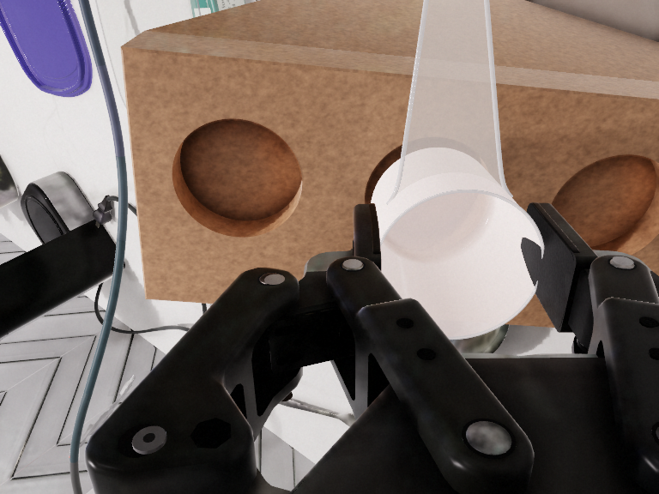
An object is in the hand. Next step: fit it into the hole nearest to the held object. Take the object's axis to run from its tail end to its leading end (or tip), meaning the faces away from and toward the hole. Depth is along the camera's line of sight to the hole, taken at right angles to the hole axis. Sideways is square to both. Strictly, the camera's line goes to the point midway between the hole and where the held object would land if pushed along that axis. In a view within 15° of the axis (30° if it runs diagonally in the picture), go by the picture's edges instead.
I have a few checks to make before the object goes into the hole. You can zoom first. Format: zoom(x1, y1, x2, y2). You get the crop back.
zoom(290, 100, 540, 350)
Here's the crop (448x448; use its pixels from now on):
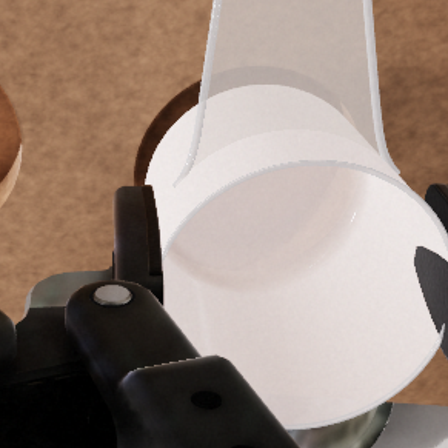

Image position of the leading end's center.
(253, 187)

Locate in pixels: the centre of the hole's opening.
(247, 174)

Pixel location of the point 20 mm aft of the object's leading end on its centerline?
(270, 229)

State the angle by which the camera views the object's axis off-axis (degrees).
24

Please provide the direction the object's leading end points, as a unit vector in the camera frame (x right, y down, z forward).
[0.01, -0.45, 0.89]

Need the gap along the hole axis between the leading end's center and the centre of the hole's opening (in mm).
6

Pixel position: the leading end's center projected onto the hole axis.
(252, 188)

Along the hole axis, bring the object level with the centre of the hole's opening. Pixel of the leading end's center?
(248, 174)

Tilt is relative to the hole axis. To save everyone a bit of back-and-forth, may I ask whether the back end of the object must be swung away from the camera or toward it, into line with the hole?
Away
